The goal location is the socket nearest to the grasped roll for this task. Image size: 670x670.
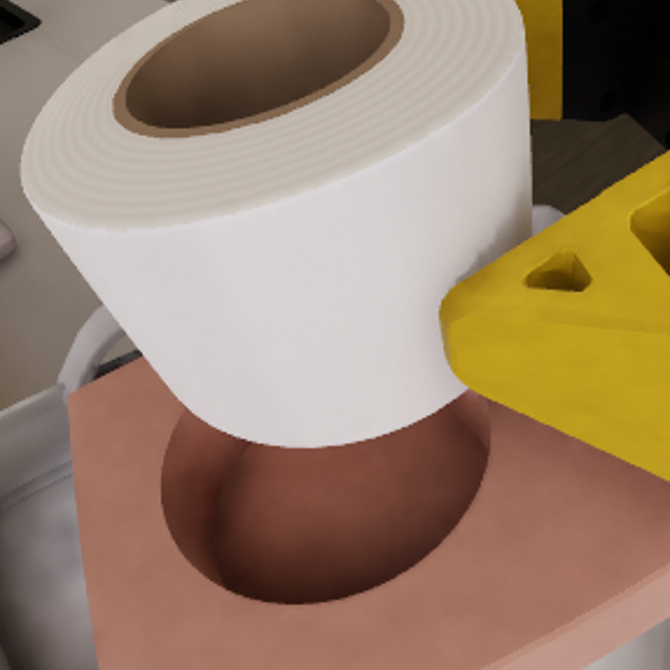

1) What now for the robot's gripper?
Tilt the grasped roll's tail end 7° to the far side, pivoting on its leading end. Move the grasped roll 14.0 mm left and 7.7 mm to the near side. Then guide it straight in.
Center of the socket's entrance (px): [315, 440]
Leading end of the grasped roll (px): [333, 274]
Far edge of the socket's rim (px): [276, 333]
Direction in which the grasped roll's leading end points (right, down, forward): [0.20, 0.52, 0.83]
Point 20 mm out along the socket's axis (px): [280, 370]
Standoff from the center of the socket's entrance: 28.1 mm
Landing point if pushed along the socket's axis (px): [371, 383]
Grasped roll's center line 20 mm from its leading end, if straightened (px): [296, 172]
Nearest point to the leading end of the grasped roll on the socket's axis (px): [263, 336]
